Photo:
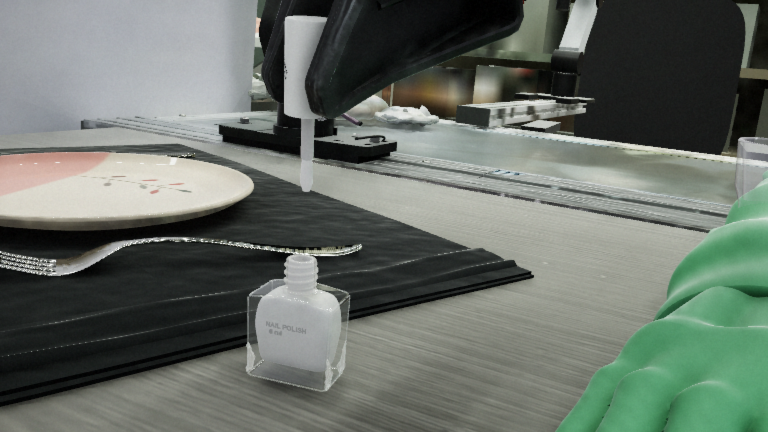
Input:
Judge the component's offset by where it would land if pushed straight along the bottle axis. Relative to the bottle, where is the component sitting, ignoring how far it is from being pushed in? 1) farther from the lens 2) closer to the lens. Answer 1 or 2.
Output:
1
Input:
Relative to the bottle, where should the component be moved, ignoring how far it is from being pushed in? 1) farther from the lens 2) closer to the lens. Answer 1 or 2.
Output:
2
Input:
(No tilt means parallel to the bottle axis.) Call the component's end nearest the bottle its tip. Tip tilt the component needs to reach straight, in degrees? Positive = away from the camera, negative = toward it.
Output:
-8°
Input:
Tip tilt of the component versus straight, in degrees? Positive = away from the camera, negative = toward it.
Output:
+8°
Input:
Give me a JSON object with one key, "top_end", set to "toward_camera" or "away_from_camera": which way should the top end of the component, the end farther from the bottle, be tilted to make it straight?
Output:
{"top_end": "away_from_camera"}
